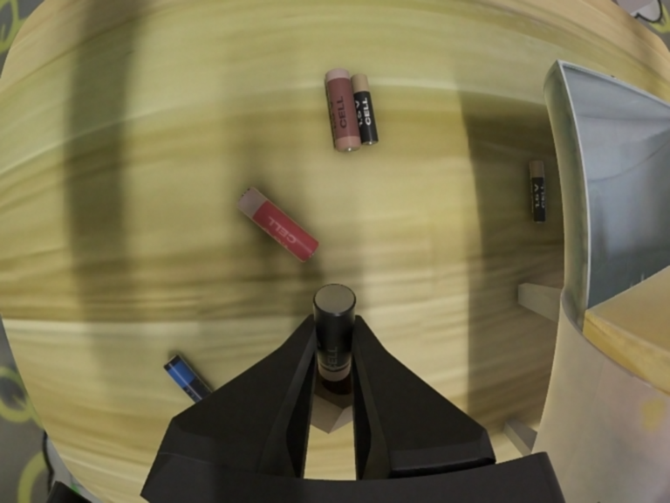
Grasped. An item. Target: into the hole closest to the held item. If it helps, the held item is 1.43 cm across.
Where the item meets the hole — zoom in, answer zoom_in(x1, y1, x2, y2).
zoom_in(280, 280, 410, 410)
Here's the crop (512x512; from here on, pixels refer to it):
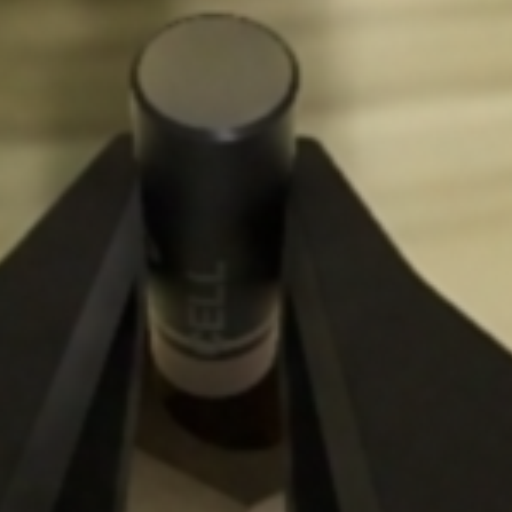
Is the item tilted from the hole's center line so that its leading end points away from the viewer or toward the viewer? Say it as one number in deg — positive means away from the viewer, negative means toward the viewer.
8
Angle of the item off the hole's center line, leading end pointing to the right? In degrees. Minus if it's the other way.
10
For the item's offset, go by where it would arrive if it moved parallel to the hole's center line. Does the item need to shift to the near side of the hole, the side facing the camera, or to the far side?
near
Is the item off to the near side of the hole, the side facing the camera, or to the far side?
far
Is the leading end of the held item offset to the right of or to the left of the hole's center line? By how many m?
left, 0.0038 m
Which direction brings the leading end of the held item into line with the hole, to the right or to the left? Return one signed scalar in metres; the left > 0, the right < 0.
-0.0038
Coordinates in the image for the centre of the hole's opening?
(237, 377)
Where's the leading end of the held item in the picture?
(213, 348)
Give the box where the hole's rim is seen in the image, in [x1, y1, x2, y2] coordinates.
[153, 307, 319, 451]
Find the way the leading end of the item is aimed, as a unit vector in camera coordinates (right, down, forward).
[0.00, 0.77, 0.64]
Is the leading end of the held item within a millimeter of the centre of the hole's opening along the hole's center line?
yes
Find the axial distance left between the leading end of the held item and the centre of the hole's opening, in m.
0.0008 m
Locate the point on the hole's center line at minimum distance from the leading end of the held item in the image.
(238, 373)
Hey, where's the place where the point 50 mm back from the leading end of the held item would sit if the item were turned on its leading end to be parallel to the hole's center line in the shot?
(330, 52)
